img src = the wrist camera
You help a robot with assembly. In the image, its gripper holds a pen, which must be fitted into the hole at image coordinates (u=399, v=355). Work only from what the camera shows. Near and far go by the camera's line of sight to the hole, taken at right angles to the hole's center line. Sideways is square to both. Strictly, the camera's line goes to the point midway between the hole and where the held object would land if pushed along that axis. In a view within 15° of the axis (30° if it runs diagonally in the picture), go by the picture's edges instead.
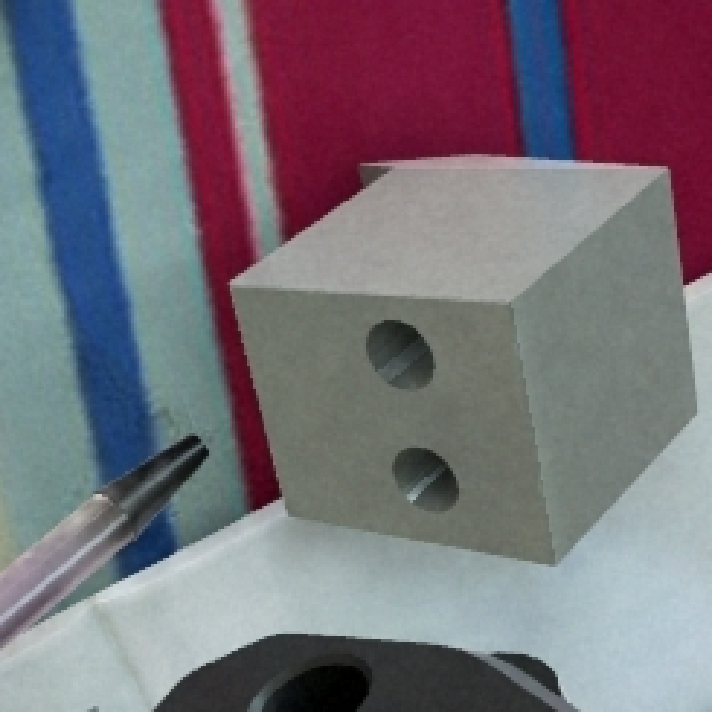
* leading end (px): [203, 441]
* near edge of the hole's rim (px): [423, 337]
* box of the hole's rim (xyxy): [366, 319, 434, 391]
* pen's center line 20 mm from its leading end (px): [96, 531]
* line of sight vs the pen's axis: 62°
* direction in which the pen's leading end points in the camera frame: [0.70, -0.57, 0.42]
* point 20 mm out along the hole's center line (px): [320, 420]
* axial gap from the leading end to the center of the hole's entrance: 37 mm
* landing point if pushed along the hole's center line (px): [357, 322]

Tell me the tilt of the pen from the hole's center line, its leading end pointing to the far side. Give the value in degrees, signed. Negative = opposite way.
-11

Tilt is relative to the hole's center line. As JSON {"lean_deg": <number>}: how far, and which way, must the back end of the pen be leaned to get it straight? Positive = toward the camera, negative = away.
{"lean_deg": 11}

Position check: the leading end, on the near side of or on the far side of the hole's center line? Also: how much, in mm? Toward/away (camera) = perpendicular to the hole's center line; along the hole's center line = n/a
far side, 2 mm

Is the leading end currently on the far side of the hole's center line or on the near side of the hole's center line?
far side

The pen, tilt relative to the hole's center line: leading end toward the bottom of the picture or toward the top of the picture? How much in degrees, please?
up, 2°

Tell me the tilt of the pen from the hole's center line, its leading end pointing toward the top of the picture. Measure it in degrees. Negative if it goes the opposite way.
2
